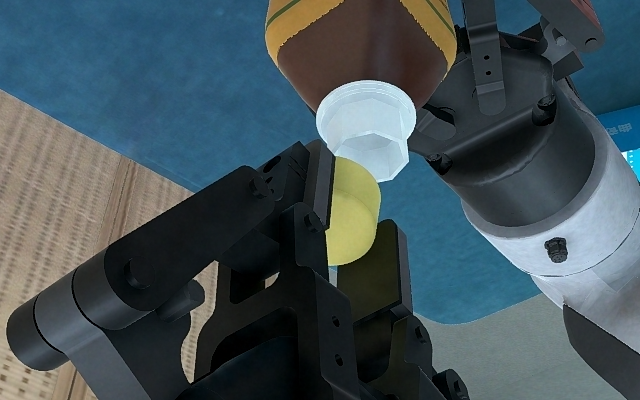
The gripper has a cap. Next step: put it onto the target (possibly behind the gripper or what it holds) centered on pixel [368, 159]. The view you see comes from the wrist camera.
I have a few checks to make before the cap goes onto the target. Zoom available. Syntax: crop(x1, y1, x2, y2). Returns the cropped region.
crop(220, 90, 480, 350)
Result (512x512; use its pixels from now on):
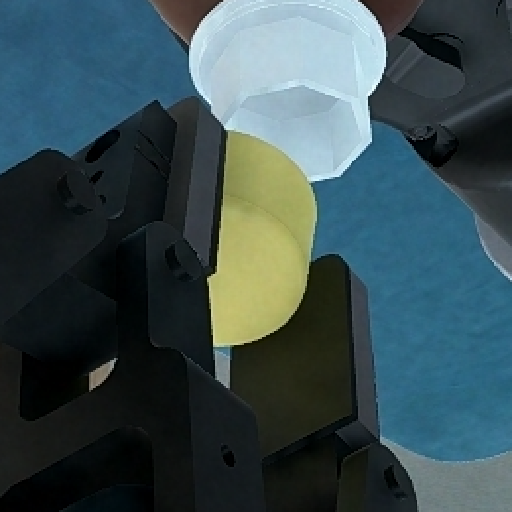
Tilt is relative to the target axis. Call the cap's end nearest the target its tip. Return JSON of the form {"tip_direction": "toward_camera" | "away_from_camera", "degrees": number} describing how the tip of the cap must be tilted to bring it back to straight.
{"tip_direction": "toward_camera", "degrees": 12.2}
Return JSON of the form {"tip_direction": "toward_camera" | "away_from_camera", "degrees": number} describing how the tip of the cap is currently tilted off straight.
{"tip_direction": "away_from_camera", "degrees": 12.2}
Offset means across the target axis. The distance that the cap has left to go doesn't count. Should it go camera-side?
Yes.
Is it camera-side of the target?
No.
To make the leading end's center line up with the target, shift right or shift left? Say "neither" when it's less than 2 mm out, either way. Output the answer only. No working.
right
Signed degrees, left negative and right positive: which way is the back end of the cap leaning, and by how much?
-7.6°
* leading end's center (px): x=220, y=206
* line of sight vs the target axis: 47.4°
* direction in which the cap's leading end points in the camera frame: [0.15, -0.62, 0.77]
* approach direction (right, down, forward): [0.00, -0.77, 0.63]
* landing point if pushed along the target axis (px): x=220, y=176
